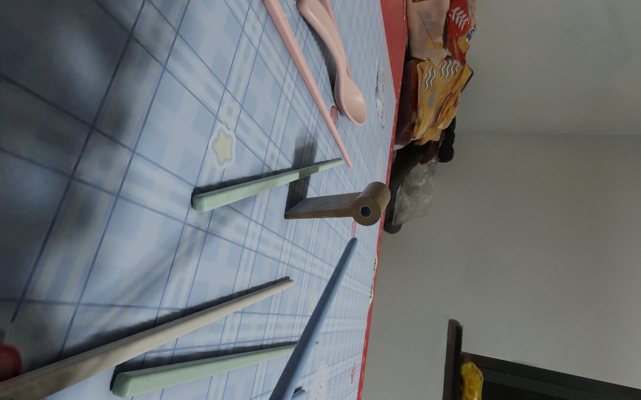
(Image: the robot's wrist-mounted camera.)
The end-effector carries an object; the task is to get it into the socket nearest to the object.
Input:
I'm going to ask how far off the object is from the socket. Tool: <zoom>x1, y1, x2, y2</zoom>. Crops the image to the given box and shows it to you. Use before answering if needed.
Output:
<zoom>320, 180, 420, 280</zoom>
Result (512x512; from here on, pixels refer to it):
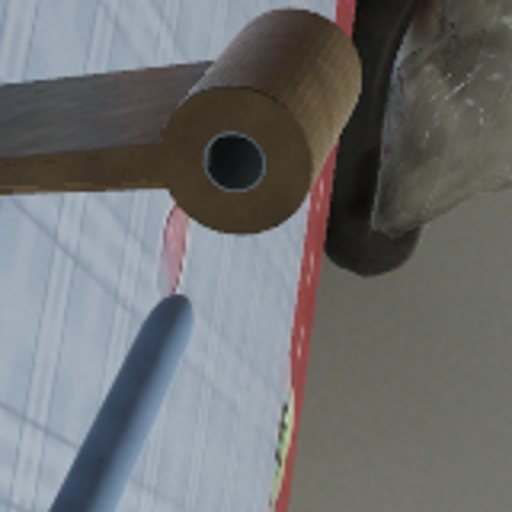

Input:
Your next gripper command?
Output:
Tilt the object's tail end 11° toward the top of the picture, pivoting on its leading end. Move the object 2.4 mm left and 2.6 mm toward the top of the picture. Then push it straight in.

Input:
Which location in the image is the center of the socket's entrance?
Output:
[234, 162]

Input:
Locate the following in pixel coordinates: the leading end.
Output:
[182, 298]

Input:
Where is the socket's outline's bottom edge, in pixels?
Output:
[233, 189]

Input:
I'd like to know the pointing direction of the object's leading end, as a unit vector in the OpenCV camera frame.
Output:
[0.34, -0.47, 0.81]

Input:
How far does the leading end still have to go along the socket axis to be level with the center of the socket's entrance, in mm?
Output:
36.4 mm

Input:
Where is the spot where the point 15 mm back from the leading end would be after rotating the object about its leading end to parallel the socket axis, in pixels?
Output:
[145, 358]

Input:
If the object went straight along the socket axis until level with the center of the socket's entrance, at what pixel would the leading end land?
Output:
[252, 184]
